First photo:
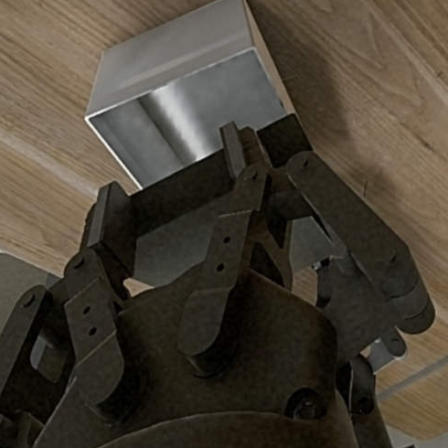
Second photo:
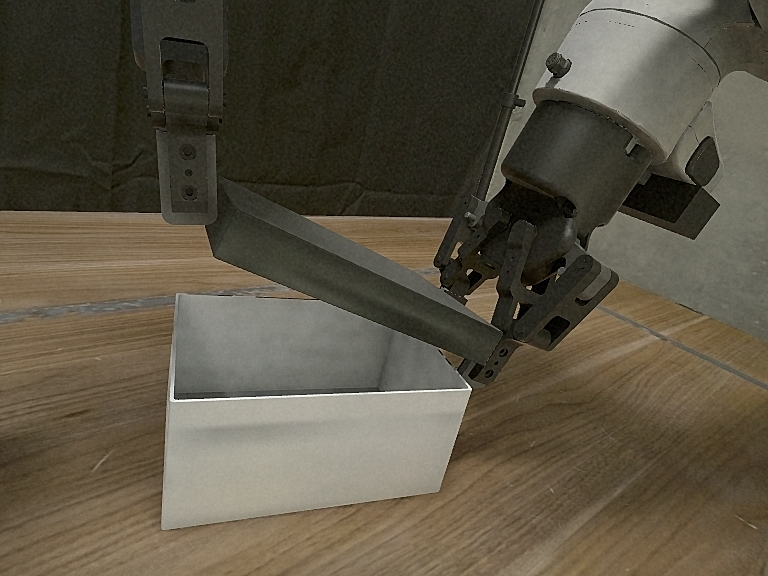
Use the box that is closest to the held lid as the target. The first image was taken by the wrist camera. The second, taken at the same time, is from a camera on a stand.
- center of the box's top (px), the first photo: (224, 170)
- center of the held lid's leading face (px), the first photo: (242, 215)
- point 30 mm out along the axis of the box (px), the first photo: (228, 205)
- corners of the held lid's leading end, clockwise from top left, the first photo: (83, 218), (295, 110), (345, 213), (209, 282)
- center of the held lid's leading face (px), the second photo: (337, 283)
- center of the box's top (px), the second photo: (317, 338)
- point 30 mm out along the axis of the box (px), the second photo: (326, 293)
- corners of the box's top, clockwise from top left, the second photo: (175, 292), (401, 302), (473, 390), (169, 402)
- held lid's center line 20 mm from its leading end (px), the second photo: (353, 253)
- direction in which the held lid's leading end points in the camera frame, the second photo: [-0.47, 0.87, 0.13]
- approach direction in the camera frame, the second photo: [-0.22, 0.90, 0.37]
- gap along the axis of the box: 34.4 mm
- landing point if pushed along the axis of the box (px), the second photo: (327, 334)
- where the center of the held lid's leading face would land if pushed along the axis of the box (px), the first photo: (236, 174)
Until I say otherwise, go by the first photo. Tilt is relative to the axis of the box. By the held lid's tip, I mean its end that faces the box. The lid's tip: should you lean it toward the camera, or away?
away
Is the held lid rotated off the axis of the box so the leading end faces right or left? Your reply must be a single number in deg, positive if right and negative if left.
-11
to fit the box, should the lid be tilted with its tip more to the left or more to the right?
right
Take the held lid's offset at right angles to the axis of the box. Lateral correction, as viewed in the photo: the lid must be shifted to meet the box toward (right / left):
Left
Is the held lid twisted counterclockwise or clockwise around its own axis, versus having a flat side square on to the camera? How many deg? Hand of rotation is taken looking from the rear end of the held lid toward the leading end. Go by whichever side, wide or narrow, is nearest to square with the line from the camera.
counterclockwise, 11 degrees
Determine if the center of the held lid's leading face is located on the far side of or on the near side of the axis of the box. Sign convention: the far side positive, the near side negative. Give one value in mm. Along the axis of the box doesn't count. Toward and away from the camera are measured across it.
5.6
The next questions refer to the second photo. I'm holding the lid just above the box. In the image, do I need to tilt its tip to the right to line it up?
Yes
